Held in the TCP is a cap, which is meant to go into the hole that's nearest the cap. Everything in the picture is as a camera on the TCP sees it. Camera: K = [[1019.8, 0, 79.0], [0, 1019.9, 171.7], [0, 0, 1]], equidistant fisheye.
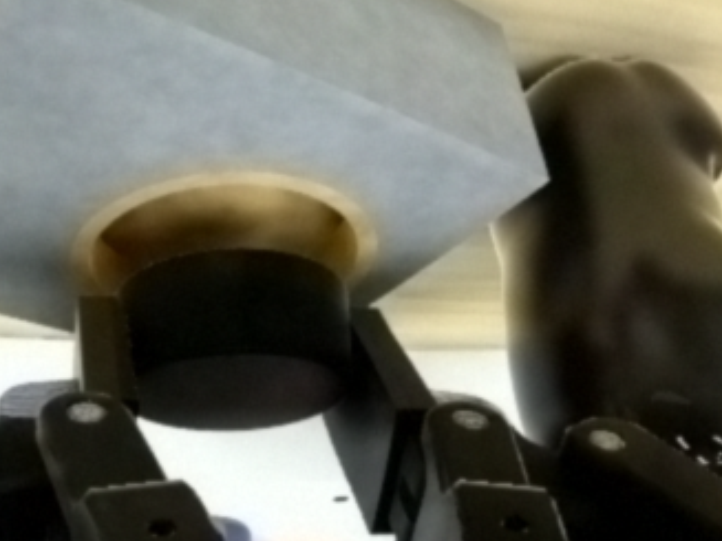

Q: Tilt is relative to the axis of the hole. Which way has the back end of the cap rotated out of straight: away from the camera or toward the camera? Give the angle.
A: Away from the camera, 3°

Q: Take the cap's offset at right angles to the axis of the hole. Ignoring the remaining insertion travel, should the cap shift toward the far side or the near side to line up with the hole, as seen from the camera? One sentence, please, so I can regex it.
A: It should shift toward the near side.
